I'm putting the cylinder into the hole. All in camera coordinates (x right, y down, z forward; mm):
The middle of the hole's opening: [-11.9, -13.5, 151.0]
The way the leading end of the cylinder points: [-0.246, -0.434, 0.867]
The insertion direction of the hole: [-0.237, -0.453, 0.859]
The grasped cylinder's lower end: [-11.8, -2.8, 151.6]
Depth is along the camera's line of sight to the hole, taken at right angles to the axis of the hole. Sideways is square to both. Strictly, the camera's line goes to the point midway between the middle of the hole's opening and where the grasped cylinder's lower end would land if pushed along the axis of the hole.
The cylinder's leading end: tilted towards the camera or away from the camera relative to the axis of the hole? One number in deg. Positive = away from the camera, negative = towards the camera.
1

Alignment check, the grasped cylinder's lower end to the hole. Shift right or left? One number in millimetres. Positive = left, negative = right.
-4.0

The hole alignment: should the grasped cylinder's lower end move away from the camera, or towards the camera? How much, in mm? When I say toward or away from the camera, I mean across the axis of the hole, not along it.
Towards, 9.0 mm

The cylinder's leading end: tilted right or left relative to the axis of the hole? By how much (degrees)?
Left, 1°
